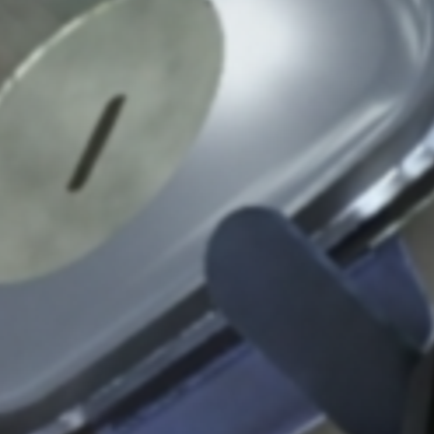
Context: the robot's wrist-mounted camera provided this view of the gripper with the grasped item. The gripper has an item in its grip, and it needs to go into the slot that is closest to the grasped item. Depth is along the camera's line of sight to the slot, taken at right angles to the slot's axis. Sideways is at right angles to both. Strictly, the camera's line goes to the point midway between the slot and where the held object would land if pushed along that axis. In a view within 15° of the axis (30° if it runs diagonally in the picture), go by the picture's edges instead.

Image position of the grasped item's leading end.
(217, 230)

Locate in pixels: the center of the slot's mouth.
(96, 144)

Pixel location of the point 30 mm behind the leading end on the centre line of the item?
(366, 370)

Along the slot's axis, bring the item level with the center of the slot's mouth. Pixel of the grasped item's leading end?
(99, 128)

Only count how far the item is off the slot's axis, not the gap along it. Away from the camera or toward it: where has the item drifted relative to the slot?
Toward it

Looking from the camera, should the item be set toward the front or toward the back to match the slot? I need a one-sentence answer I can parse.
It should be set toward the back.

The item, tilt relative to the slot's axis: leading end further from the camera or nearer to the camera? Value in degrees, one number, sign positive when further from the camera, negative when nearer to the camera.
5.1

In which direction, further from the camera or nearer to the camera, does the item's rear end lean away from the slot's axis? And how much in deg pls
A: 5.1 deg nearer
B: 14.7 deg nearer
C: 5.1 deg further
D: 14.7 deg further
A

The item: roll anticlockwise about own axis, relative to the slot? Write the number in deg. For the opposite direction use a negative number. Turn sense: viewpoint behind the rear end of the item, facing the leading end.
-0.7

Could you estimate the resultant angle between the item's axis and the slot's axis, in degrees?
5.9 deg
